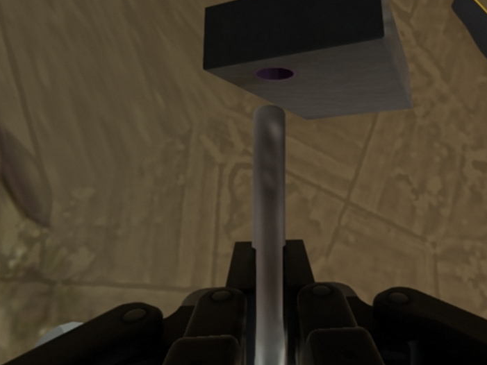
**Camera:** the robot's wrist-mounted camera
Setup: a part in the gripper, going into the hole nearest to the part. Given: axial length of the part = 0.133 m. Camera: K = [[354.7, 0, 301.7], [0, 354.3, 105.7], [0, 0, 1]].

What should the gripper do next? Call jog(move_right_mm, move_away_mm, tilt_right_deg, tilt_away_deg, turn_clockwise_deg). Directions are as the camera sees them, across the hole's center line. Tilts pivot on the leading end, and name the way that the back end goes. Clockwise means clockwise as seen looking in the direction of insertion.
jog(2.4, -2.6, 0, -7, 0)
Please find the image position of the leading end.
[269, 104]
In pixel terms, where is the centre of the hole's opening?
[275, 74]
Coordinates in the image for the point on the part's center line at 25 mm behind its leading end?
[269, 171]
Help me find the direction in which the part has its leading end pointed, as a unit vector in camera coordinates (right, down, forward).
[-0.02, -0.99, 0.12]
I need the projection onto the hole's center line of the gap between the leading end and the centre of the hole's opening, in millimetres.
11.1
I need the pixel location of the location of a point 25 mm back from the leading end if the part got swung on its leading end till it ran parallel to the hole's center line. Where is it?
[269, 171]
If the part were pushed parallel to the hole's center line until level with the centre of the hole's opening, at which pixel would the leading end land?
[268, 76]
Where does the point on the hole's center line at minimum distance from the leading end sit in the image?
[275, 102]
